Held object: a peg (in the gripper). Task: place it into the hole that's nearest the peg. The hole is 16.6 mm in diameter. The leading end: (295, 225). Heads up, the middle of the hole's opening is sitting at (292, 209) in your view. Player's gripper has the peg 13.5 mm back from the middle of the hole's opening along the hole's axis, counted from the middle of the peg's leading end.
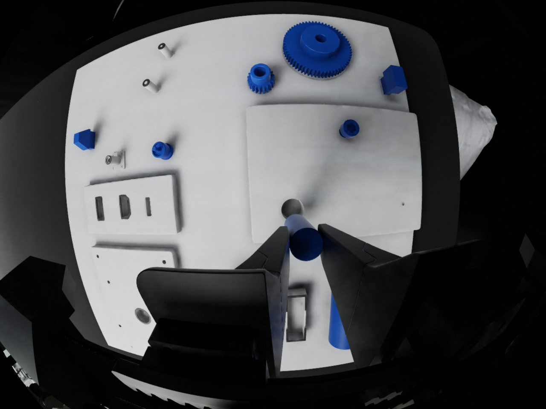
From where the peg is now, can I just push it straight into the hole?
Not yet. Move the peg 0.9 mm left and 9.1 mm toward the top of the picture. Then push it straight in.

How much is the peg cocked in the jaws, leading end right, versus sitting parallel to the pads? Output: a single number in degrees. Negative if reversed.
-1

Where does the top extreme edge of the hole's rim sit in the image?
(292, 198)

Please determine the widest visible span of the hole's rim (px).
23

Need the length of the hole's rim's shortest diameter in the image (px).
22

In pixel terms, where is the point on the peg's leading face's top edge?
(295, 214)

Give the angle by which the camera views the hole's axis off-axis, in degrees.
10

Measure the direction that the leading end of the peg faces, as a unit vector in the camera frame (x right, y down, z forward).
[0.00, -0.08, 1.00]

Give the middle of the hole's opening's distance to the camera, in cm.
15.8 cm

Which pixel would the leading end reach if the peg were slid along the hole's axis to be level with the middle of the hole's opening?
(293, 221)
